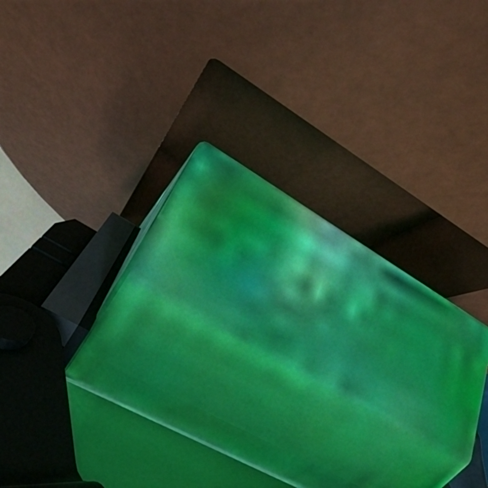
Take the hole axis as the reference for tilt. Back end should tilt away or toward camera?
toward
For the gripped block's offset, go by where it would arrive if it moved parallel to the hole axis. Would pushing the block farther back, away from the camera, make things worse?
Yes
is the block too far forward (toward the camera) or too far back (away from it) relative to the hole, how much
too far back, 8 mm
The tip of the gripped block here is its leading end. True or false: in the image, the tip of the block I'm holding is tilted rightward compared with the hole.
True
